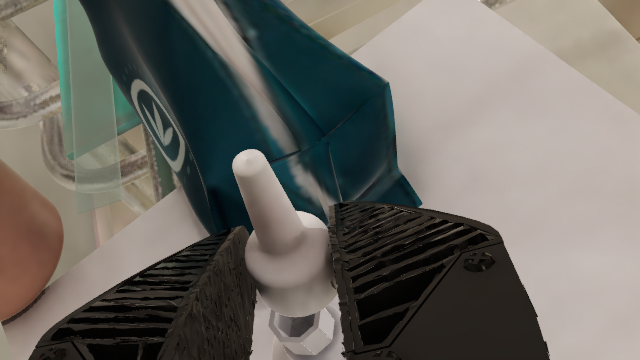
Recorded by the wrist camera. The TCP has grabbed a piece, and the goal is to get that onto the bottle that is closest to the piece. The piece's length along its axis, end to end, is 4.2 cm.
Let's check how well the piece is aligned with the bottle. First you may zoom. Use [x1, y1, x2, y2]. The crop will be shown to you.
[150, 0, 510, 360]
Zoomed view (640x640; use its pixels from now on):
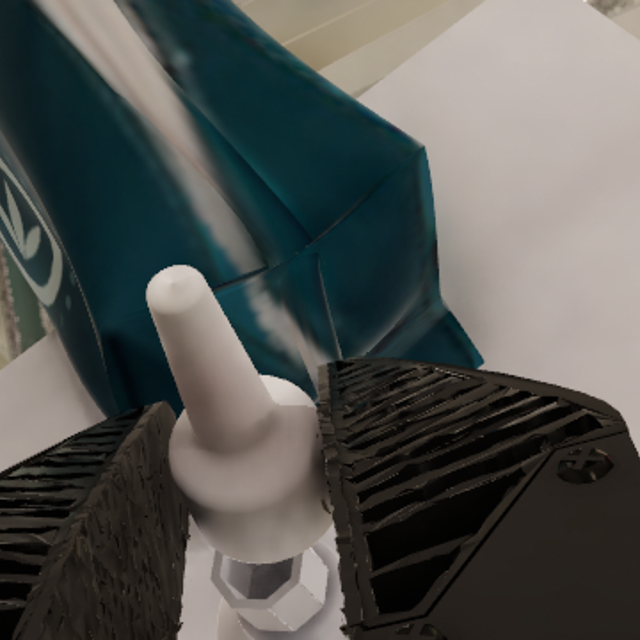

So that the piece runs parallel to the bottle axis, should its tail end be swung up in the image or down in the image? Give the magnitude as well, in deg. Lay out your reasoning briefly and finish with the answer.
Leading end at [270, 497]
30 mm back along its center line: [205, 356]
If it were straight, that would be at [173, 393]
The difference has a component of 34.6 px up in the image
At about 8.32 px/mm, that's 34.6 / 8.32 = 4.2 mm
Its tail end leans asin(4.2 / 30) = 8° that way, so its leading end points down in the image
Final answer: down, 8°

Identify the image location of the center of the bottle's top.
[257, 561]

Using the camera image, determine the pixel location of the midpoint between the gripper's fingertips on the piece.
[255, 415]

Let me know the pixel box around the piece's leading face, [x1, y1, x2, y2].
[196, 432, 346, 567]

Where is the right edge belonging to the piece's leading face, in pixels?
[347, 492]

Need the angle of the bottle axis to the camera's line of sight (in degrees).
28°

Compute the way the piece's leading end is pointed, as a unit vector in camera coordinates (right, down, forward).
[0.21, 0.61, 0.76]

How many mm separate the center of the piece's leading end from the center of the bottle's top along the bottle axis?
24.8 mm

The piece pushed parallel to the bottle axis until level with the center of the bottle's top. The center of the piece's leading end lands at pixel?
[330, 561]

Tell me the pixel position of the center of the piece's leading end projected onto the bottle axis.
[189, 499]
